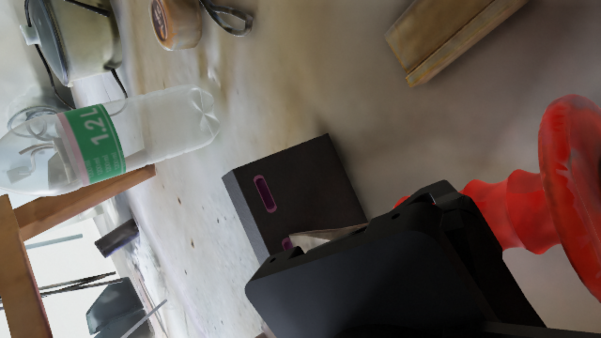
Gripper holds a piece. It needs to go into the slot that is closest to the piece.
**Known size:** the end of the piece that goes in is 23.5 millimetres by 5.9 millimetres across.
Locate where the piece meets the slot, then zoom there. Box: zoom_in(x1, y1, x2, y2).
zoom_in(250, 190, 350, 290)
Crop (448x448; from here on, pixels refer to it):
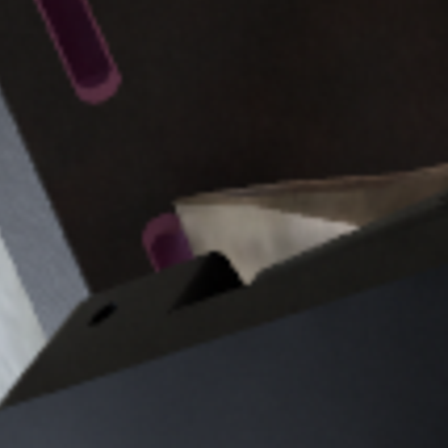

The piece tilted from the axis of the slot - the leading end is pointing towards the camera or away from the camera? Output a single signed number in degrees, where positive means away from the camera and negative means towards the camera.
-7.1

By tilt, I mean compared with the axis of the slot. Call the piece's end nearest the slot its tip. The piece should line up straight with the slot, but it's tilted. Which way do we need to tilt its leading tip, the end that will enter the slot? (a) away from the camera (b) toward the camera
a

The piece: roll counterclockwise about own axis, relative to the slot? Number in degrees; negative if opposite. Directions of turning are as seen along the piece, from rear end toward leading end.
-1.0

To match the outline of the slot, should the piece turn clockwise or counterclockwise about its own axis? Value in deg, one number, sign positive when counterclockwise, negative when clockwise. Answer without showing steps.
1.0

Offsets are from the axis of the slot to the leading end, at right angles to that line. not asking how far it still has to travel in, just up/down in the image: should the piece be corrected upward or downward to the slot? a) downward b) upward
a

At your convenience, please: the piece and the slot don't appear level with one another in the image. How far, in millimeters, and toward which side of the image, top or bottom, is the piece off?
Toward the top, 5.1 mm

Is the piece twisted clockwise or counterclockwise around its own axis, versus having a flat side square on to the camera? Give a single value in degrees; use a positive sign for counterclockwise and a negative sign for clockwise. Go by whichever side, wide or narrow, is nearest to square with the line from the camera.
17.1
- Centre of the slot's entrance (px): [193, 299]
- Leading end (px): [200, 266]
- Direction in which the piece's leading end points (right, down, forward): [-0.58, 0.25, 0.78]
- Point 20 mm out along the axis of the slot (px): [252, 293]
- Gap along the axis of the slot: 4.9 mm
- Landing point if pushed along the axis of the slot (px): [187, 268]
